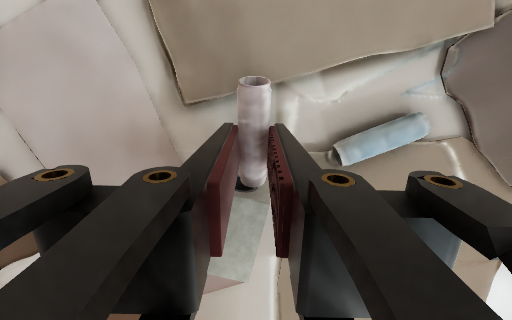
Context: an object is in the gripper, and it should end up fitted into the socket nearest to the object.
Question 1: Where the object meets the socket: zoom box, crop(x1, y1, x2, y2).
crop(170, 100, 320, 250)
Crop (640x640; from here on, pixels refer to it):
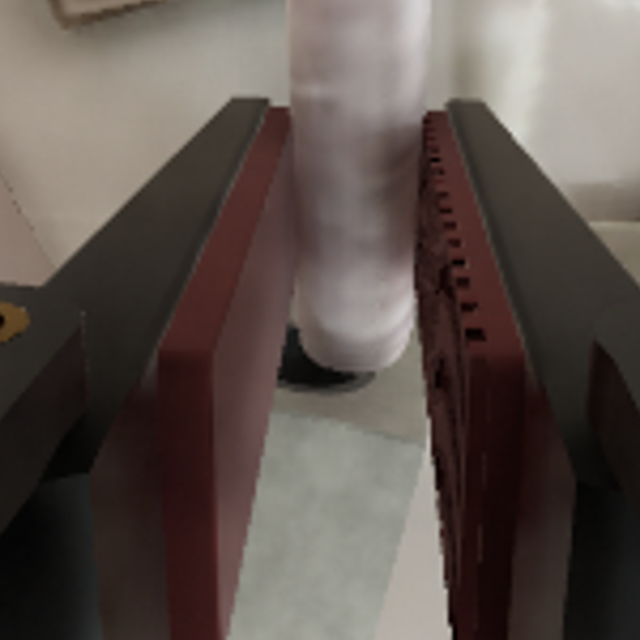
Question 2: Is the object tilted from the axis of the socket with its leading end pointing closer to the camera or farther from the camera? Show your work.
If it were straight, the object would be seen about 66° from end-on
It's seen about 50° from end-on
Its tail end leans 66 - 50 = 16° closer to the camera, so its leading end points farther from the camera
=> farther
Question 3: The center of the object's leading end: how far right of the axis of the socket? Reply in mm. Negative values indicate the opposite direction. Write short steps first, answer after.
Leading end at (354, 337), socket at (298, 354)
Gap along the axis ≈ 3.9 mm
Pushed straight in, it lands at (348, 364)
Its miss has a component of 50.7 px right
Scale that way ≈ 7.64 px/mm
Offset = 50.7 / 7.64 = 6.6 mm
=> 6.6
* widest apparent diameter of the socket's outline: 129 px
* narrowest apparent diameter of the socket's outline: 56 px
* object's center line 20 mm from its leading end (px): (356, 208)
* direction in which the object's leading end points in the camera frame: [-0.02, 0.81, 0.58]
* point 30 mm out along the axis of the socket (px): (346, 135)
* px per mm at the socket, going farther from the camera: 3.3
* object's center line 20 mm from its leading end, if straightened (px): (389, 193)
